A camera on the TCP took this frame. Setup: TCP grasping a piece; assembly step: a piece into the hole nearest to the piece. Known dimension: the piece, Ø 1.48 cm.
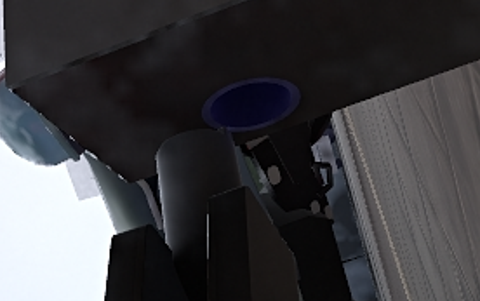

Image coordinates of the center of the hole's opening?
[251, 105]

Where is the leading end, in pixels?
[194, 141]

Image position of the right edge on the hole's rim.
[292, 97]

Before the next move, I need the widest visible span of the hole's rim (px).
84 px

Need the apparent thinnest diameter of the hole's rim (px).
42 px

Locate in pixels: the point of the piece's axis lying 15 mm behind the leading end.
[206, 217]

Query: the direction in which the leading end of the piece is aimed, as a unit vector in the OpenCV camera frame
[-0.18, -0.78, 0.60]

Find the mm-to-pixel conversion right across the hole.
5.1

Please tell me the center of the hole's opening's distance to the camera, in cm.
18.0 cm

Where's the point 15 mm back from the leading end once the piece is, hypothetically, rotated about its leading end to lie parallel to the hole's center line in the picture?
[207, 216]

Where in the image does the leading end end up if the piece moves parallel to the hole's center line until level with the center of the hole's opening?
[189, 107]

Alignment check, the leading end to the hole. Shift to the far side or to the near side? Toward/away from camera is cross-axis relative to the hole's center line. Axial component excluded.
far side

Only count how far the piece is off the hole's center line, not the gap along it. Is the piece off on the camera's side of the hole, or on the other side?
the camera's side

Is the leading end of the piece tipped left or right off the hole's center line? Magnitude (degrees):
right, 1 deg
